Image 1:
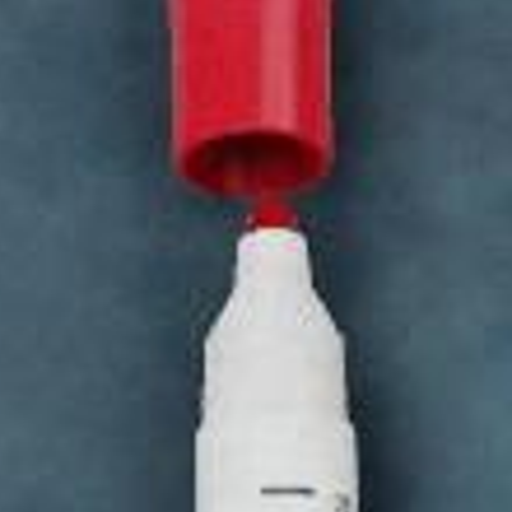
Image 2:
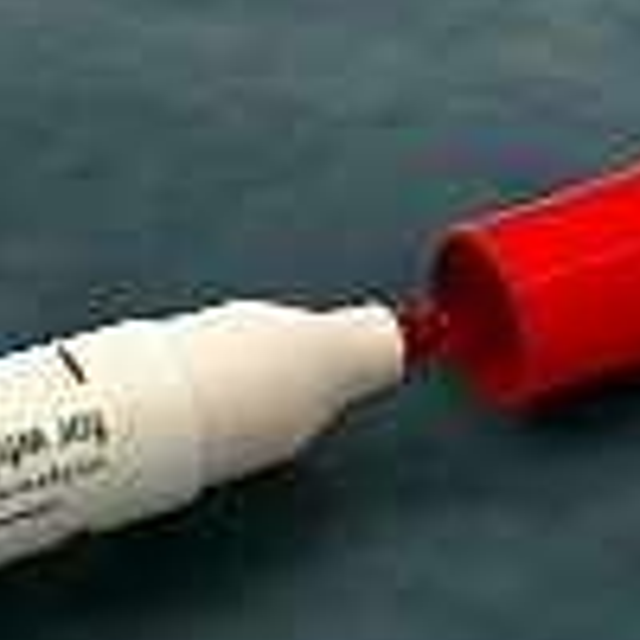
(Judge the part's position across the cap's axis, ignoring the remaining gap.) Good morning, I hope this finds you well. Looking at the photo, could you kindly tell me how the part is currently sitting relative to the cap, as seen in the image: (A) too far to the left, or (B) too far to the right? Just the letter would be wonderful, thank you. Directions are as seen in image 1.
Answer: B
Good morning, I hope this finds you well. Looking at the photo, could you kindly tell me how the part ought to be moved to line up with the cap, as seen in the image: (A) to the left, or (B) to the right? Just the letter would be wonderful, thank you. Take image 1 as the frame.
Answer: A
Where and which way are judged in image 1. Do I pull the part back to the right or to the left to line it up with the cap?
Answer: left
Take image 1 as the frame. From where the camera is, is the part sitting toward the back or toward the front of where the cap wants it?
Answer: front
